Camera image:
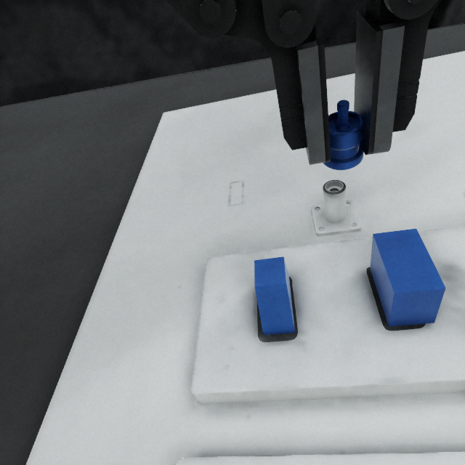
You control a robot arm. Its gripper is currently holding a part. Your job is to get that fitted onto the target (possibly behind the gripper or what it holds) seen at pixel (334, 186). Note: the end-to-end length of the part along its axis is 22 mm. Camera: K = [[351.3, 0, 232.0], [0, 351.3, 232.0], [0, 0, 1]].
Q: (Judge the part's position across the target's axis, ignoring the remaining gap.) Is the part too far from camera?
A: Yes
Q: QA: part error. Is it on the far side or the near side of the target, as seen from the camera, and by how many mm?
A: Far side, 2.4 mm
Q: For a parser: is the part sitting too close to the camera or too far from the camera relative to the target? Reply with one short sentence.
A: It is too far from the camera.
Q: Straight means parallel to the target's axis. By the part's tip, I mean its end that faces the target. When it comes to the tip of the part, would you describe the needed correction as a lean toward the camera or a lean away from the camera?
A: Toward
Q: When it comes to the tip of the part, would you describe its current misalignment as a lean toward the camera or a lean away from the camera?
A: Away
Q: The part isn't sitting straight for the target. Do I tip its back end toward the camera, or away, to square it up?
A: Away
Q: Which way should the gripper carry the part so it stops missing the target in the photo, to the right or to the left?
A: It should carry it to the left.
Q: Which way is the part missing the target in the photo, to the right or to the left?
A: It's missing it to the right.
